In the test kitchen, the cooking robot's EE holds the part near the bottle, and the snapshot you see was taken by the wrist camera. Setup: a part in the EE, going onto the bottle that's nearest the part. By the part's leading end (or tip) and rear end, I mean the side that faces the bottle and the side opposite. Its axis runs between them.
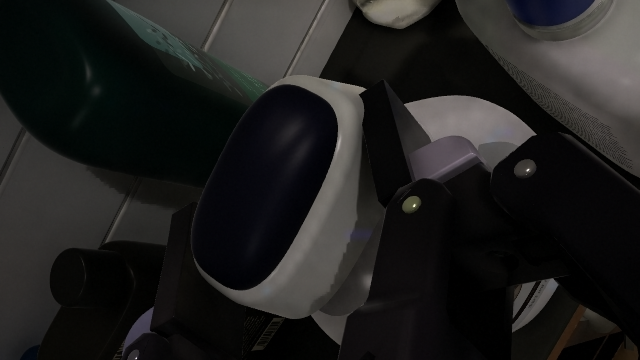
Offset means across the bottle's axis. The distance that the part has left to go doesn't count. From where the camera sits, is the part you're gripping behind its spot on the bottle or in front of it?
In front
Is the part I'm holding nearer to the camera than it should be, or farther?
It's nearer than it should be.
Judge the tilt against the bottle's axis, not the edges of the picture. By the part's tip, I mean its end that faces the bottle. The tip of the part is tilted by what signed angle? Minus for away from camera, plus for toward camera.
-2°
